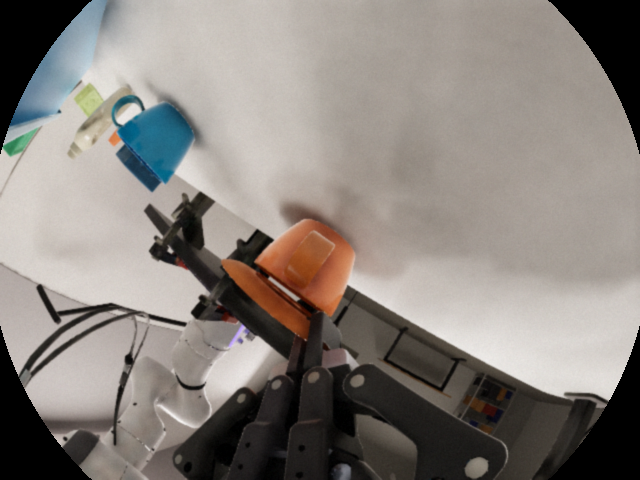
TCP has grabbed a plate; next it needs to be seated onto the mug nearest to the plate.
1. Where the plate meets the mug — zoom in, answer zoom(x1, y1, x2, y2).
zoom(220, 210, 360, 350)
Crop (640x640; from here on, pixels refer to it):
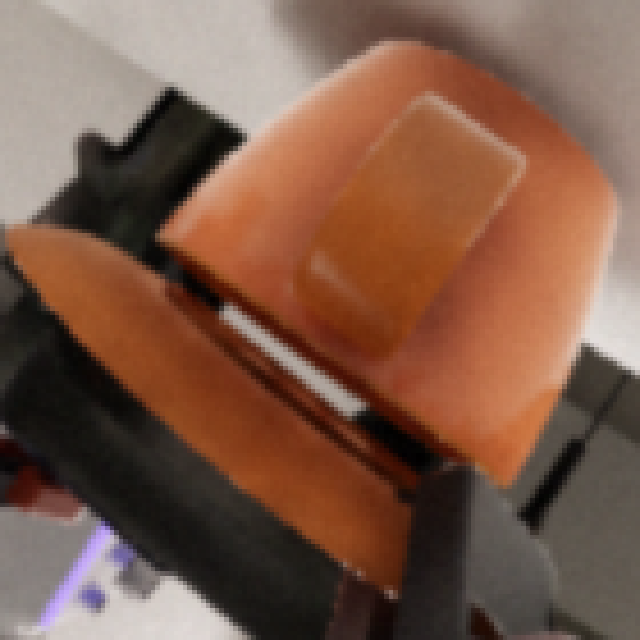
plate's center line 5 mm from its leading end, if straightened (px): (289, 422)

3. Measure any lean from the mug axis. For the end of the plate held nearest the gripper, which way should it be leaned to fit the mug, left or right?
right

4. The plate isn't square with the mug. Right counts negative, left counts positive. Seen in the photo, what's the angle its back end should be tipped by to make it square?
-3°
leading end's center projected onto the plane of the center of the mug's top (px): (325, 371)
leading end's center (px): (309, 394)

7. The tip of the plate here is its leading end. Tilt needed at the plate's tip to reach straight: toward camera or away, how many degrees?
Away, 3°

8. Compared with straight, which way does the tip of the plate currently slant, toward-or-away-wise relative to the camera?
Toward the camera
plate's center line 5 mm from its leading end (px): (287, 420)
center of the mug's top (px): (327, 369)
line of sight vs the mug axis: 88°
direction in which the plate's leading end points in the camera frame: [0.61, -0.75, 0.23]
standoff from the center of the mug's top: 4.2 mm
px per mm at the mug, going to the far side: 0.3
